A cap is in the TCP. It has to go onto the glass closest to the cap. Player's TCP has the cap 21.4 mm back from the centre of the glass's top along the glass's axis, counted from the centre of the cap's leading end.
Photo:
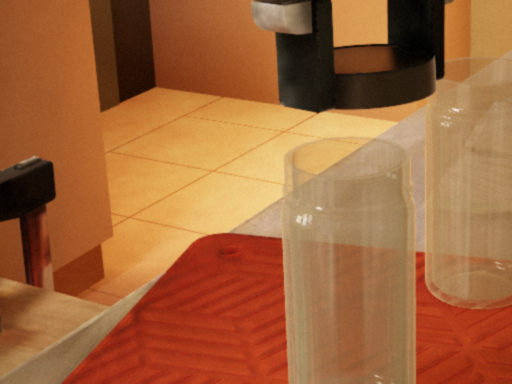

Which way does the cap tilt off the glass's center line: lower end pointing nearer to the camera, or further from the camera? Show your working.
Lower end at (363, 92)
10 mm back along its center line: (362, 64)
If it were straight, that would be at (363, 64)
The difference has a component of 0.6 px further from the camera
At about 0.78 px/mm, that's 0.6 / 0.78 = 0.8 mm
Its top leans asin(0.8 / 10) = 5° that way, so its lower end points nearer to the camera
Answer: nearer

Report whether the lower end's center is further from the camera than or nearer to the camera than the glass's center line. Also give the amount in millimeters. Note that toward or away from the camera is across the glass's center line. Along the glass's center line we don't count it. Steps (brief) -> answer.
Lower end at (363, 92), glass at (346, 156)
Gap along the axis ≈ 21.4 mm
Pushed straight on, it lands at (364, 149)
Its miss has a component of 6.5 px further from the camera
Scale that way ≈ 0.95 px/mm
Offset = 6.5 / 0.95 = 6.8 mm
Answer: further, 6.8 mm

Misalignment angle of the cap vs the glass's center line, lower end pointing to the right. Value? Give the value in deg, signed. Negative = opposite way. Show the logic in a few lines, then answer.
Lower end at (363, 92)
10 mm back along its center line: (362, 64)
If it were straight, that would be at (363, 64)
The difference has a component of 0.9 px to the left
At about 2.89 px/mm, that's 0.9 / 2.89 = 0.3 mm
Its top leans asin(0.3 / 10) = 2° that way, so its lower end points to the right
Answer: 2
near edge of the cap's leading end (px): (364, 109)
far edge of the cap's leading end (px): (363, 77)
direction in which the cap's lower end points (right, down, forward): [0.08, 0.95, 0.29]
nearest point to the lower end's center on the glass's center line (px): (345, 98)
